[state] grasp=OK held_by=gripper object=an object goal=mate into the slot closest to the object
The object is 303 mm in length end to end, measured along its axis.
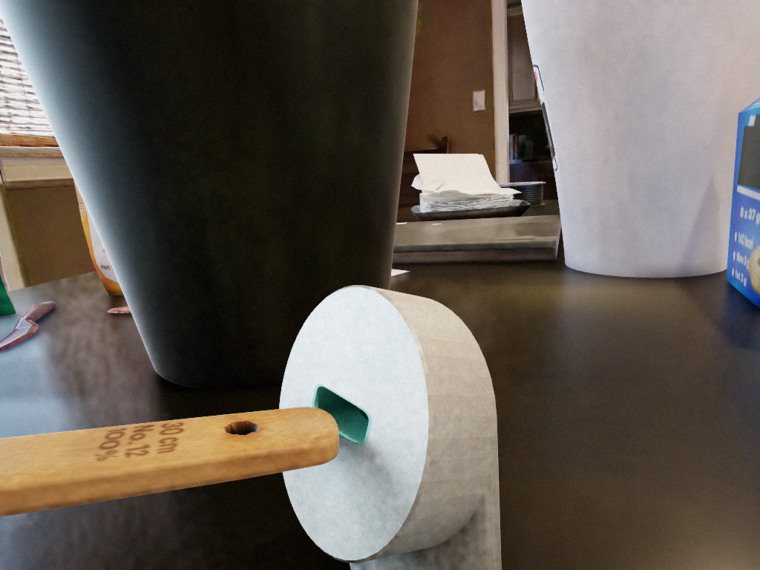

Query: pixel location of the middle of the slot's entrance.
[338, 414]
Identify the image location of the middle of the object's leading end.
[333, 431]
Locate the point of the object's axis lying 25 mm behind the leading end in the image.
[218, 445]
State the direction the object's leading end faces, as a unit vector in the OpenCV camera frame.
[0.93, -0.01, 0.36]
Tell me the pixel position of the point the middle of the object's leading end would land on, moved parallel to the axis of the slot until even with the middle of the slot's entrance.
[340, 431]
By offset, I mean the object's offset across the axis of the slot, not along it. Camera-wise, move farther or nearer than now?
Farther
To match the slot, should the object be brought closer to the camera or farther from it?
Farther
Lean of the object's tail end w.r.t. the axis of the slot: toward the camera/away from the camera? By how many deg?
18° away
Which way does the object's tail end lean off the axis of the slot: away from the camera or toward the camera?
Away
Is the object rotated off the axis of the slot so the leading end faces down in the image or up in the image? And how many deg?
6° up
